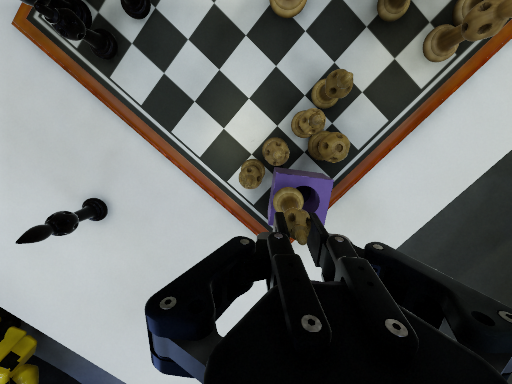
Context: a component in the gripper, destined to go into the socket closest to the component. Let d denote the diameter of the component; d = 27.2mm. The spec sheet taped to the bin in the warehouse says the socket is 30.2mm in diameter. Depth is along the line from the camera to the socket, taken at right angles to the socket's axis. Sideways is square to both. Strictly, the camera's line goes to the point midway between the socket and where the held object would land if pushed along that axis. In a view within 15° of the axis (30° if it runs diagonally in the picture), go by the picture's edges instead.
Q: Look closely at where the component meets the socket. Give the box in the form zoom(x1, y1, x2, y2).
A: zoom(200, 160, 330, 290)
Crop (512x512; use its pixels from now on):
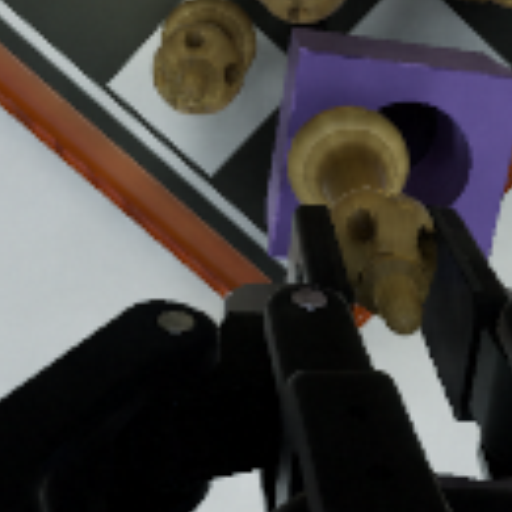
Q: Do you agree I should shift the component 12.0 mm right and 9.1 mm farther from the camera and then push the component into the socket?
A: No. Swing the component's rear end 7° closer to the camera, pivoting on its leading end. Then make that move, and guide it straight in.
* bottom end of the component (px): (345, 159)
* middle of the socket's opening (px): (406, 164)
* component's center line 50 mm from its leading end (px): (385, 266)
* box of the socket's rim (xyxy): [342, 101, 470, 224]
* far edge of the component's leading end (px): (369, 207)
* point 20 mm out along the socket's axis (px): (422, 190)
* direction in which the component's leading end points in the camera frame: [0.00, -0.34, 0.94]
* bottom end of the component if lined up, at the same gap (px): (410, 170)
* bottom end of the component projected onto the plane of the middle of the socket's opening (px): (343, 153)
